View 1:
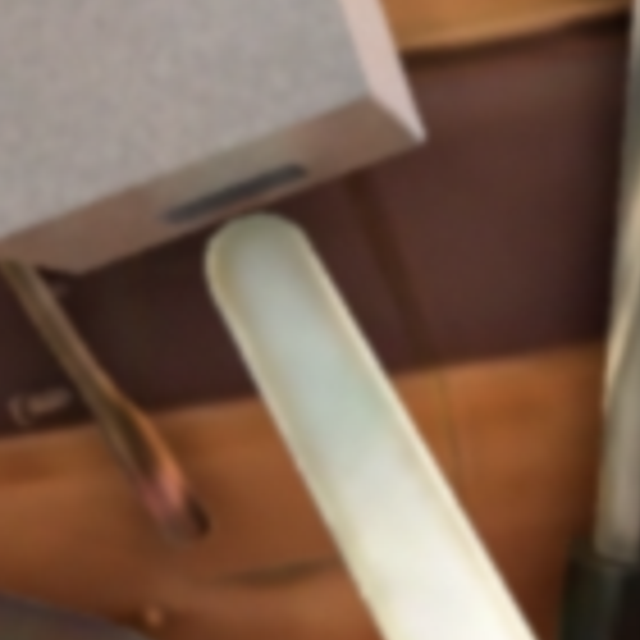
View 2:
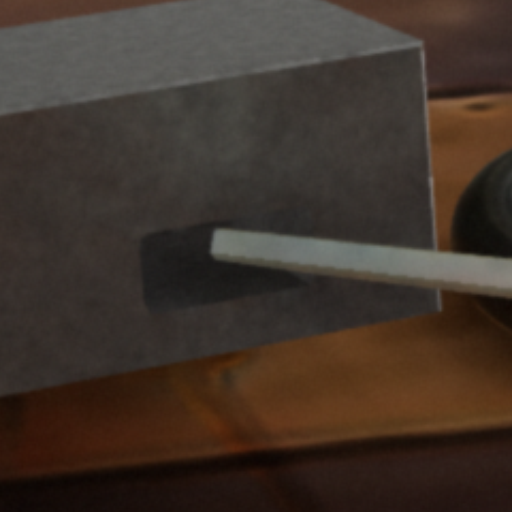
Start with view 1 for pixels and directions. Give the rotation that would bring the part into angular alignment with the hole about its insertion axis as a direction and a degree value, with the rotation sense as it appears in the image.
anticlockwise 18.8 deg

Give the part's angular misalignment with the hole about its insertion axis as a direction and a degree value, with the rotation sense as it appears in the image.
clockwise 18.8 deg

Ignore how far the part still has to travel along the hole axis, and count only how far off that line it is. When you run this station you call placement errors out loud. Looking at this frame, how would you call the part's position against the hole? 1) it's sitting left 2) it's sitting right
1

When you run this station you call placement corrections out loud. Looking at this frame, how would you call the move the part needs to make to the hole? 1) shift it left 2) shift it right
2

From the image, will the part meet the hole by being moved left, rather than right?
No

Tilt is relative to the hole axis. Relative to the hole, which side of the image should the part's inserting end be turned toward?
Right

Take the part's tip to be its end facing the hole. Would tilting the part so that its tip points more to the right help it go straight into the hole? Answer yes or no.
yes

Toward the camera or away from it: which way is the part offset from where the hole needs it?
Toward

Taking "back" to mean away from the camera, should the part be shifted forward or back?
back

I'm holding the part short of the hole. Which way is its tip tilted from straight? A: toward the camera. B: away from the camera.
B

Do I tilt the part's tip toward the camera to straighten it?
Yes.

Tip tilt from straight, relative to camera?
10.5° away from the camera.
